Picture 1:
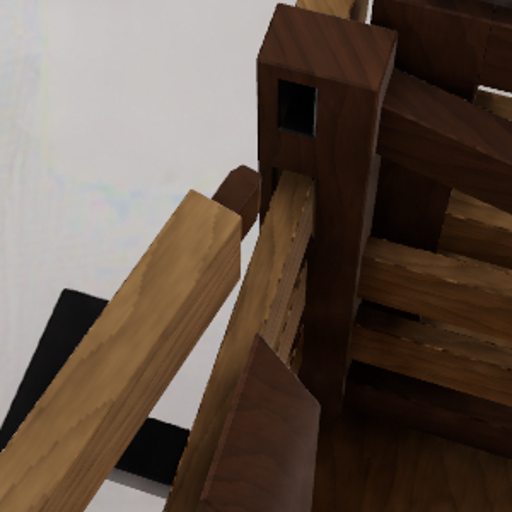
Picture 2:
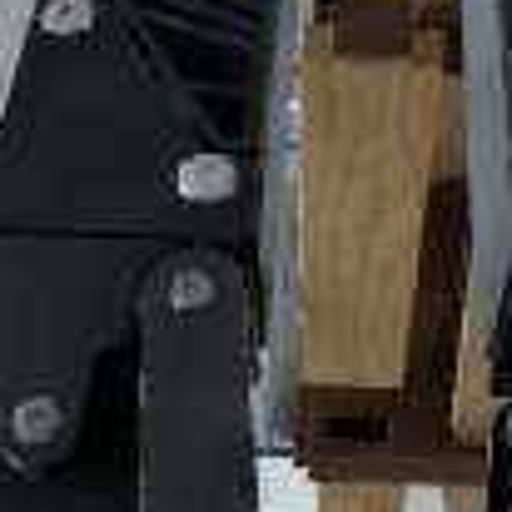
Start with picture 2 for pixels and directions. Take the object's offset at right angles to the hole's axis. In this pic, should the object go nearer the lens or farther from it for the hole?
Farther

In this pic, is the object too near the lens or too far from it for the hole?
Too near

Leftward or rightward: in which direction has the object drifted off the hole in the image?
Leftward

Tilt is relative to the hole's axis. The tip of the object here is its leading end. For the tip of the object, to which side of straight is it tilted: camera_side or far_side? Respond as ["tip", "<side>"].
["tip", "far_side"]

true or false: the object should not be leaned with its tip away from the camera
true
